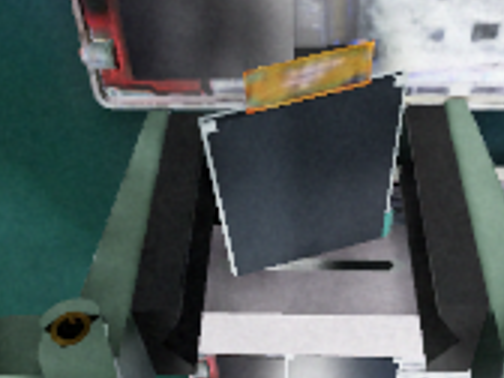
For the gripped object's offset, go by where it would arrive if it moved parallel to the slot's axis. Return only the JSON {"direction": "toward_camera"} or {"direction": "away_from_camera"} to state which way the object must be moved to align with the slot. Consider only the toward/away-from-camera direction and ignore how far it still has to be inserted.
{"direction": "toward_camera"}

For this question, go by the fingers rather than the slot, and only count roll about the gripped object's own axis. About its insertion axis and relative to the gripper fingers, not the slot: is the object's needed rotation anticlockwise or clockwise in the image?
clockwise

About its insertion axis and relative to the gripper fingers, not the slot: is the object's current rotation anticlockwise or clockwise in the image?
anticlockwise

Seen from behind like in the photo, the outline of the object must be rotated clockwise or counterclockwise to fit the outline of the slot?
clockwise

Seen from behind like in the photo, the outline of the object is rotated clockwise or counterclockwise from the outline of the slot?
counterclockwise

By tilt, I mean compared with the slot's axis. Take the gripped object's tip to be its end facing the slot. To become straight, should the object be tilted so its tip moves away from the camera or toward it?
It should be tilted so its tip moves away from the camera.
